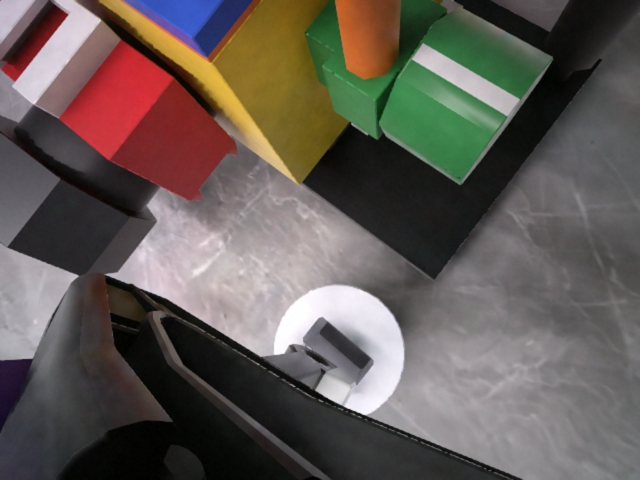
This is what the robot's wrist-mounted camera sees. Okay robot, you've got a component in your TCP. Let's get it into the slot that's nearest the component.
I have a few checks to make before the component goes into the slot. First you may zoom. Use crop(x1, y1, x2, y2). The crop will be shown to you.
crop(220, 270, 410, 460)
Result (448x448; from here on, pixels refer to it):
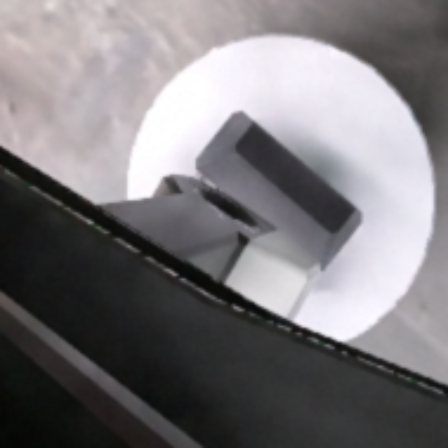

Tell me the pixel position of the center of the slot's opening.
(277, 190)

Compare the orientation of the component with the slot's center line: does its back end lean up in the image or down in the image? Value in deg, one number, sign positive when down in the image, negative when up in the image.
-4

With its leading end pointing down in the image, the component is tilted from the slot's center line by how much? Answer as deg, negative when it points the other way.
4

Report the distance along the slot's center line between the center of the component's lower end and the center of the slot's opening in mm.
Unclear from nearly end-on: about 0 to 15 mm. A look from the side would help.

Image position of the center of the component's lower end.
(238, 245)

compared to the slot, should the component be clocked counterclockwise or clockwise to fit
clockwise

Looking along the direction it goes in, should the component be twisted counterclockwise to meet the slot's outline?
No.

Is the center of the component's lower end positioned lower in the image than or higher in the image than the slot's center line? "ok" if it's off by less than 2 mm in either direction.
Lower

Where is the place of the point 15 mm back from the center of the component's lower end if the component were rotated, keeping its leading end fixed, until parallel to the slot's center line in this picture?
(219, 265)

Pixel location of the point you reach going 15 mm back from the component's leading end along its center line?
(210, 256)

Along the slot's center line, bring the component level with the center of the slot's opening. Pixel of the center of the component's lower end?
(243, 240)

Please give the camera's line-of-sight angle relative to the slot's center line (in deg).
9°

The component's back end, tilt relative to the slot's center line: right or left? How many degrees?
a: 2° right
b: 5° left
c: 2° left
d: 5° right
b

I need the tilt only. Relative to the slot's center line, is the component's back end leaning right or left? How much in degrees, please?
Left, 5°
